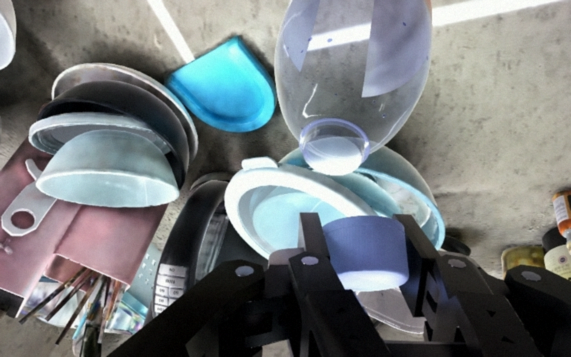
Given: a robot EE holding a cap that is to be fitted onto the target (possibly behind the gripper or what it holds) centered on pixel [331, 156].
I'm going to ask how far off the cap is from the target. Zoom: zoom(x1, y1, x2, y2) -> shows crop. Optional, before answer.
zoom(280, 60, 490, 270)
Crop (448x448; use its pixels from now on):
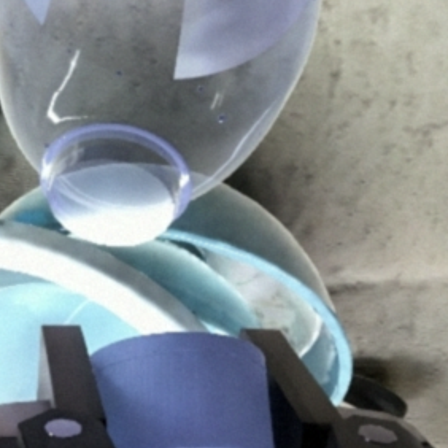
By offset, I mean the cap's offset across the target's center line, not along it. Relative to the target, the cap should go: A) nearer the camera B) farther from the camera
B
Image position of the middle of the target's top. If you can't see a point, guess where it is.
(109, 204)
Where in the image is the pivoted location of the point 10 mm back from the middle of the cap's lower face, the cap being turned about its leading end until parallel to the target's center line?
(166, 416)
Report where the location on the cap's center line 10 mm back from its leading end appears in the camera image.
(177, 422)
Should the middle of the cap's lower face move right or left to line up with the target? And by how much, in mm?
Left, 16 mm
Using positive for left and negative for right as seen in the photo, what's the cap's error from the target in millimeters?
-16 mm
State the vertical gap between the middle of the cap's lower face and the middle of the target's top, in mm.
36 mm
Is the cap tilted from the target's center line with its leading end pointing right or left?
Left
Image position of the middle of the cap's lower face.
(172, 364)
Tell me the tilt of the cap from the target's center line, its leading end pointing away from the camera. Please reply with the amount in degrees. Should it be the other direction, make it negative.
-12.2
